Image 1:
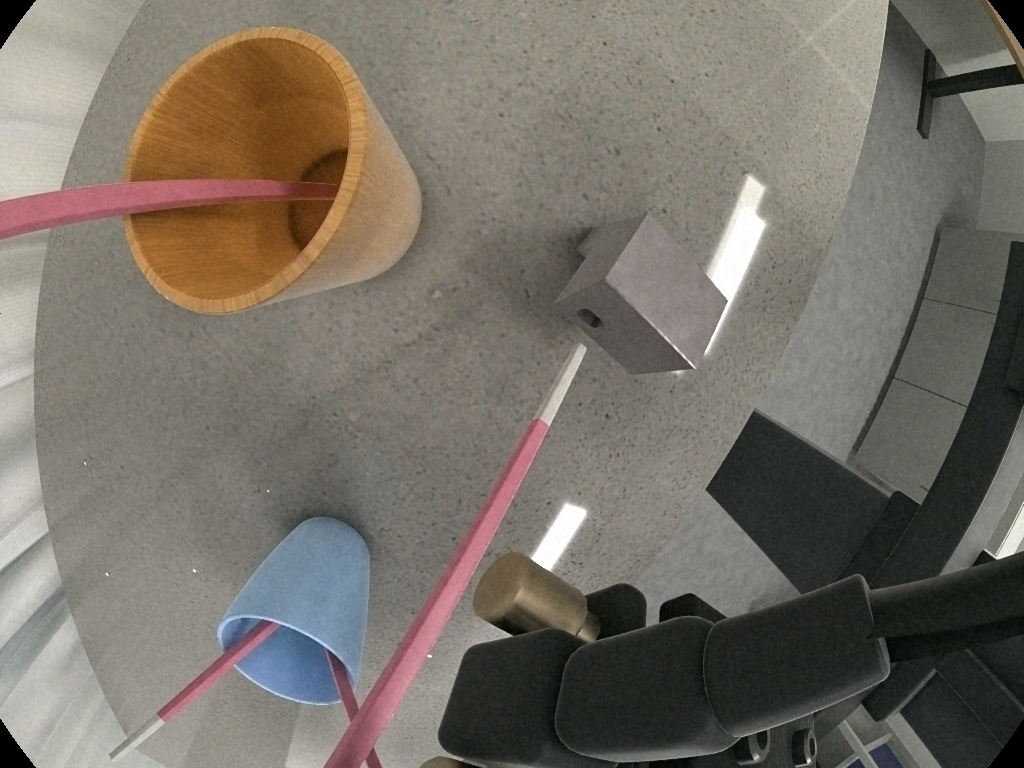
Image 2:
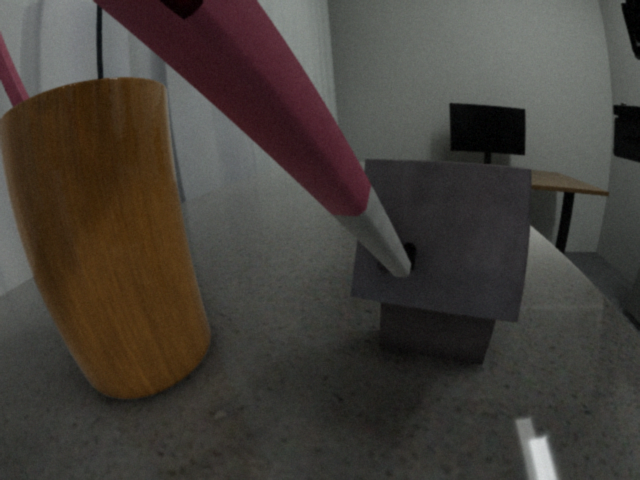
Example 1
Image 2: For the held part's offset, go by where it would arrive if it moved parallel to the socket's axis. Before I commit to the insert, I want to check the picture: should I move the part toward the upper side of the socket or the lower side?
Move it toward the upper side in the picture.
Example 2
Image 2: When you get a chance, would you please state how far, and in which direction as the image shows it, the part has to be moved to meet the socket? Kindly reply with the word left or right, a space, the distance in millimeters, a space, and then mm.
left 3.9 mm
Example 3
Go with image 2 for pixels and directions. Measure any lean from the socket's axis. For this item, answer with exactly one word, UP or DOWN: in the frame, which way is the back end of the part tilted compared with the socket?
UP
